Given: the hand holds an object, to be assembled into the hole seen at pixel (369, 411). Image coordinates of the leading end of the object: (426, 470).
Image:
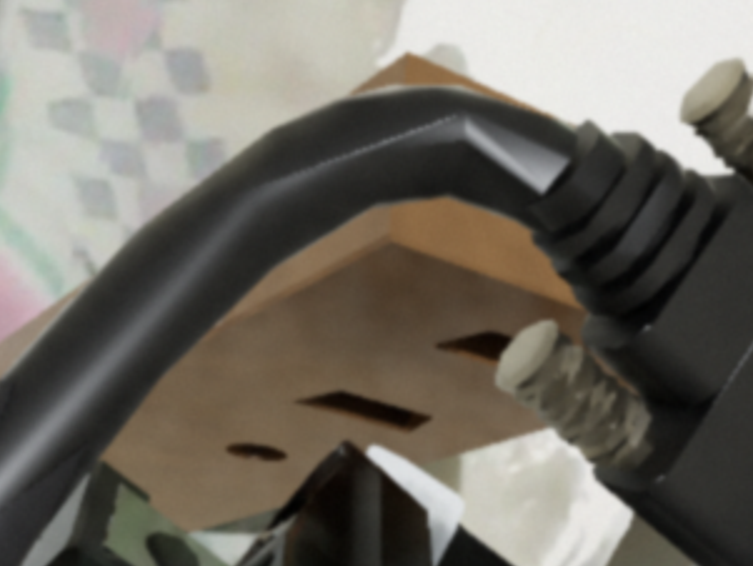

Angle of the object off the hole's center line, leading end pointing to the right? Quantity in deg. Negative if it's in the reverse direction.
19
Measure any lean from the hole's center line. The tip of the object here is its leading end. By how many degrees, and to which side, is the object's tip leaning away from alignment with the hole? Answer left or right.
19 degrees, right
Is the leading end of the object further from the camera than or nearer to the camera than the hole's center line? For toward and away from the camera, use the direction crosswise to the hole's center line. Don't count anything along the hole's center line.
nearer
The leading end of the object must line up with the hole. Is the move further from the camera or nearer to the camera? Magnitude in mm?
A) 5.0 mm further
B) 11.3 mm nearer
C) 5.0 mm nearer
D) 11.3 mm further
D
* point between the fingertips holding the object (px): (403, 504)
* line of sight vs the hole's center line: 73 degrees
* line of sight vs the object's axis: 74 degrees
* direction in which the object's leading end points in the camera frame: [0.41, -0.87, 0.26]
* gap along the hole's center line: 11.1 mm
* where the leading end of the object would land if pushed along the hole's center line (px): (433, 394)
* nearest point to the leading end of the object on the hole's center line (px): (362, 483)
